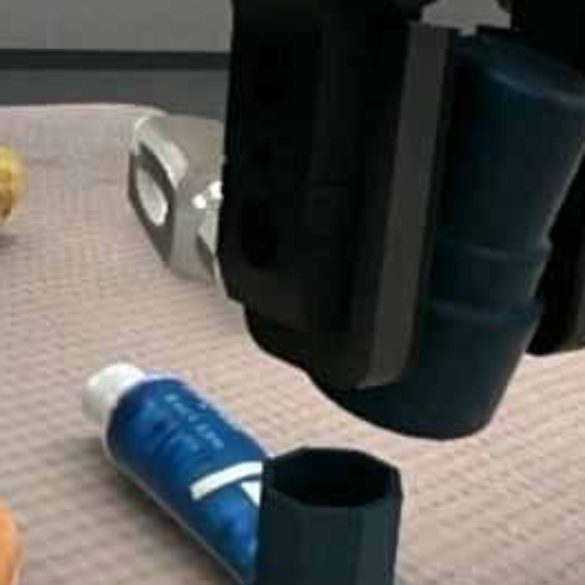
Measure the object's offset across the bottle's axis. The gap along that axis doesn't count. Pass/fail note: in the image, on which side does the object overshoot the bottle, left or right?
Right
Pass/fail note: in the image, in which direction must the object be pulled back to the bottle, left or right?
Left
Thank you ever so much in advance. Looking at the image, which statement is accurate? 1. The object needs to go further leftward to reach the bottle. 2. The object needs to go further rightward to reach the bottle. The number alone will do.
1
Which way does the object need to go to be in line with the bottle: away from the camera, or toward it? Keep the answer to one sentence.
It needs to go away from the camera.
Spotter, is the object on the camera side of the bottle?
Yes
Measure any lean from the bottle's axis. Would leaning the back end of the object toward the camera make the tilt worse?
Yes
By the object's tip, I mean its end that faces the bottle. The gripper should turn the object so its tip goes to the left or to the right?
So the tip goes to the right.
